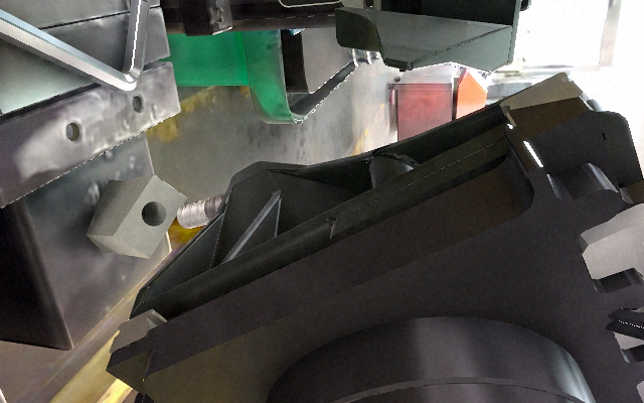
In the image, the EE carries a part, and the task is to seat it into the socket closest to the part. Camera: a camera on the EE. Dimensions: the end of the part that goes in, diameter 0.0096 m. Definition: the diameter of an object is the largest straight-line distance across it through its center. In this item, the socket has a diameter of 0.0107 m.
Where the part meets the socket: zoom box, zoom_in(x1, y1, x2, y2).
zoom_in(110, 140, 250, 280)
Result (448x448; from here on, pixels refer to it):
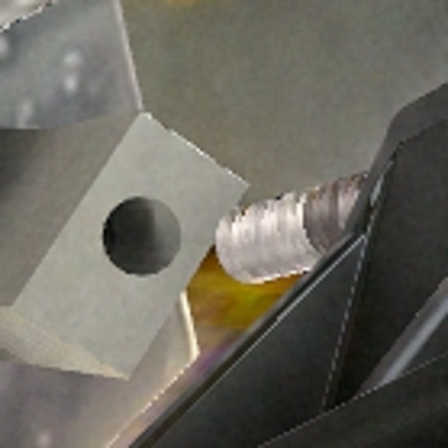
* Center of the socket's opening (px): [142, 236]
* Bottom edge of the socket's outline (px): [143, 276]
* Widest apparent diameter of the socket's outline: 81 px
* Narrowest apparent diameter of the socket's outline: 78 px
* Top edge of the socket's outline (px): [141, 195]
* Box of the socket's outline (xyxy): [102, 196, 180, 275]
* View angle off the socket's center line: 20°
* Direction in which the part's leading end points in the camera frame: [-0.79, 0.19, 0.58]
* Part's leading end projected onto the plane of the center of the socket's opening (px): [179, 248]
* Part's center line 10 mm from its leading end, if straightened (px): [276, 245]
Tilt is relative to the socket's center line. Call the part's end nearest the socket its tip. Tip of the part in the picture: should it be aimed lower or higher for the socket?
higher
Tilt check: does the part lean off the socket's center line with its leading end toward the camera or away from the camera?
Toward
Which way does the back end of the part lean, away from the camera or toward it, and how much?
Away from the camera, 15 degrees.
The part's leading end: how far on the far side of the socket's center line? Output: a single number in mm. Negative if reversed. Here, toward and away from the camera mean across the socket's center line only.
5.1
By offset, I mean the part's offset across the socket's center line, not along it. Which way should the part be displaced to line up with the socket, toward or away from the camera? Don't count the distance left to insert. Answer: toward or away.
toward
